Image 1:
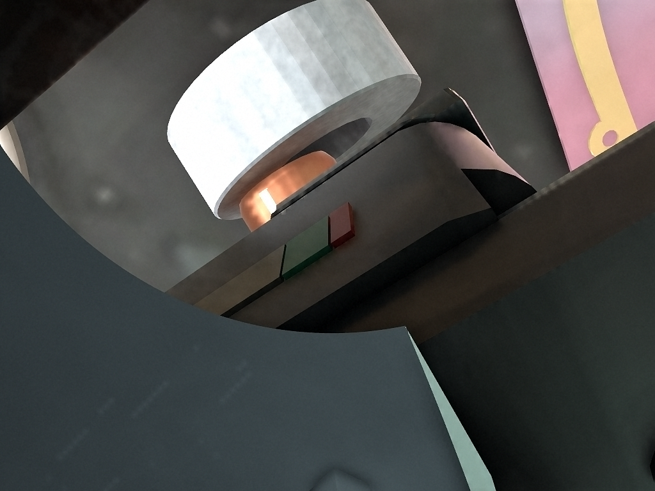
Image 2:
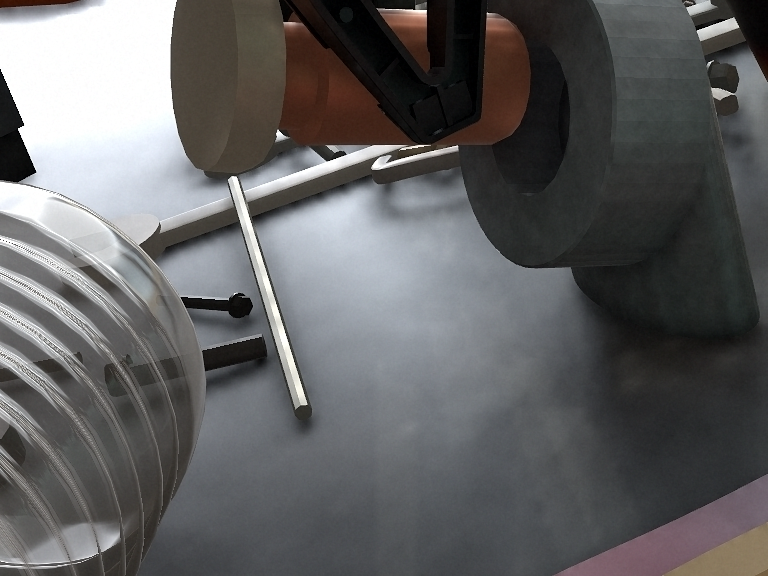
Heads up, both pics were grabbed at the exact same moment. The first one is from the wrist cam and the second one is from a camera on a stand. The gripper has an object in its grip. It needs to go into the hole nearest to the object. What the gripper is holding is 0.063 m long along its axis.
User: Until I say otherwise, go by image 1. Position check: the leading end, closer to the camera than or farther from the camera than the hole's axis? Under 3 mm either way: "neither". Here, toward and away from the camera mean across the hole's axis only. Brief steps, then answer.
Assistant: Image 1: leading end at (282, 179), hole at (320, 155)
Image 2: leading end at (499, 79), hole at (527, 116)
Let g be the gap along the axis, d the offset away from image 1's camera, and s the offset to the right in image 1
s ≈ -10.9 mm
In image 1 it looks -0.1 mm out along the axis: 0.98 g + 0.21 d + 0.01 s = -0.1
In image 2 it looks -7.3 mm across the axis (down is positive): 0.97 d + 0.25 s = -7.3
Solving: g = 1.0 mm, d = -4.7 mm
Answer: Closer

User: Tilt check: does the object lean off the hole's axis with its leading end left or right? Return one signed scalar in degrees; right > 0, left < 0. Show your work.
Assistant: Leading end at (282, 179)
10 mm back along its center line: (305, 215)
If it were straight, that would be at (305, 214)
The difference has a component of 0.2 px left
At about 4.21 px/mm, that's 0.2 / 4.21 = 0.0 mm
Its rear end leans asin(0.0 / 10) = 0° that way
Answer: 0

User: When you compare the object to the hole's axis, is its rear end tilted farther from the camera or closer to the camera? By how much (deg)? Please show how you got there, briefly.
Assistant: Leading end at (282, 179)
10 mm back along its center line: (305, 215)
If it were straight, that would be at (305, 214)
The difference has a component of 0.1 px farther from the camera
At about 0.6 px/mm, that's 0.1 / 0.6 = 0.2 mm
Its rear end leans asin(0.2 / 10) = 1° that way, so its leading end points closer to the camera
Answer: 1° farther

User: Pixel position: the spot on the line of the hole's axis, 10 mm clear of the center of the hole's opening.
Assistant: (342, 189)

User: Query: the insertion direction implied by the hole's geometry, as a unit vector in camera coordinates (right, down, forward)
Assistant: [-0.54, -0.84, 0.06]

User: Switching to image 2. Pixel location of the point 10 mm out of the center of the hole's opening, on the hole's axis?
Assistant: (483, 116)

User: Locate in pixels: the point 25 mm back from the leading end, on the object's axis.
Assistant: (386, 77)

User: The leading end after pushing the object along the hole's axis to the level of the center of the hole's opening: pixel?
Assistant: (504, 79)

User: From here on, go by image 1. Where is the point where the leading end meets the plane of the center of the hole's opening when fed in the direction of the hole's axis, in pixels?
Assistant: (280, 176)

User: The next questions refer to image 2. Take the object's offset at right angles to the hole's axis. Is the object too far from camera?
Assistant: Yes

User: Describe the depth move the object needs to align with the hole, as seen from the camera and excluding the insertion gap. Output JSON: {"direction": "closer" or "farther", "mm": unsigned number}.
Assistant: {"direction": "closer", "mm": 9.4}

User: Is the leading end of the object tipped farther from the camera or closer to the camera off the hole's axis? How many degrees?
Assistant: 0°

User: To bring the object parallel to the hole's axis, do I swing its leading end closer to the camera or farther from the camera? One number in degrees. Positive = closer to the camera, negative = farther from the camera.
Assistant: 0
